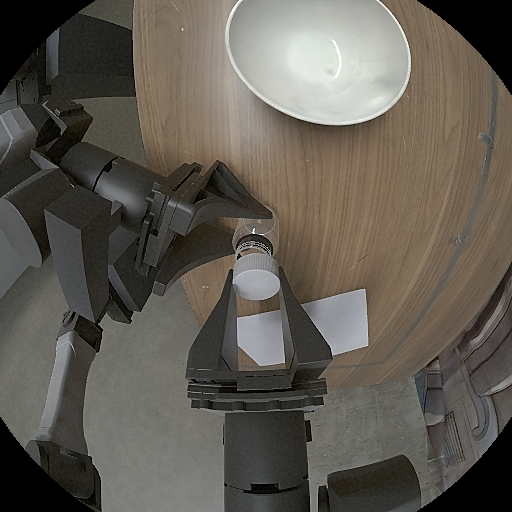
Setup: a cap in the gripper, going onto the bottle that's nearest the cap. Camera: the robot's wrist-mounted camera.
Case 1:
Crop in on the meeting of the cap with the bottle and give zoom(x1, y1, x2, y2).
zoom(200, 220, 300, 320)
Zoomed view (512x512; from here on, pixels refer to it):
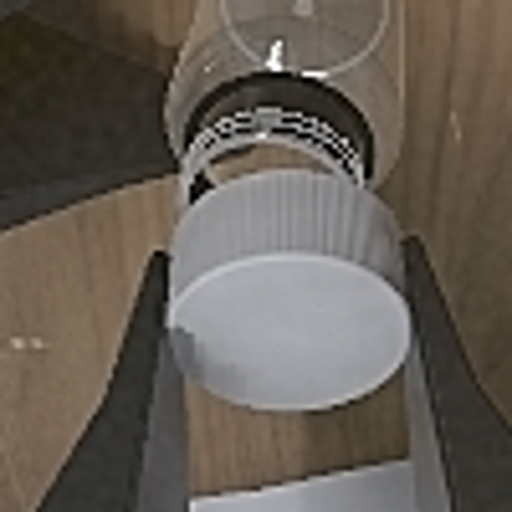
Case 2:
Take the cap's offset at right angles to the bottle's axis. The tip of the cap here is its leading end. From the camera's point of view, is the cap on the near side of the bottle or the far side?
The near side.
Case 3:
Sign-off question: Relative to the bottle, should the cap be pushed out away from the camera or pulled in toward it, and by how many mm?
Out away from the camera, 7 mm
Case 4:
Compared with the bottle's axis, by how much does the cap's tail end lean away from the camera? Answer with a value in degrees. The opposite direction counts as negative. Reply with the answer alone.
+5
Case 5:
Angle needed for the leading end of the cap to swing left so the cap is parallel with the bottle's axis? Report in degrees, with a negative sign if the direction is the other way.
-7
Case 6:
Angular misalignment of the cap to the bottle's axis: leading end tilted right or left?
left
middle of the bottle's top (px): (268, 212)
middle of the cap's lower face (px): (282, 250)
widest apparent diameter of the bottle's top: 187 px
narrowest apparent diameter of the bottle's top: 145 px
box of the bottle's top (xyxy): [175, 134, 362, 281]
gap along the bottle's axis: 17 mm
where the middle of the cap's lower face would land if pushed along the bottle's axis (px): (293, 185)
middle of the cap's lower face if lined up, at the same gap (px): (256, 278)
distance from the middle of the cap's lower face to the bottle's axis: 8 mm
